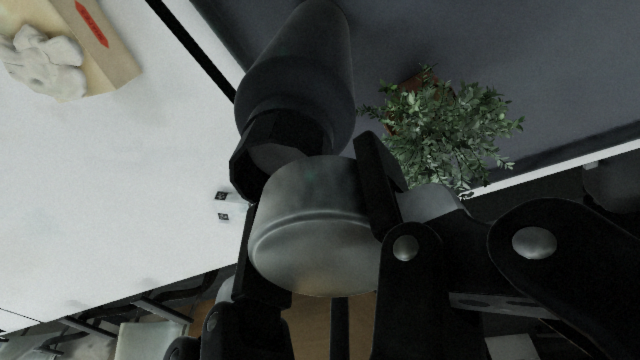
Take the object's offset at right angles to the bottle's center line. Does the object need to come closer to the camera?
No.
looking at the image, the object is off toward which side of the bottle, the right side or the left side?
the right side
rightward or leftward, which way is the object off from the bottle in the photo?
rightward
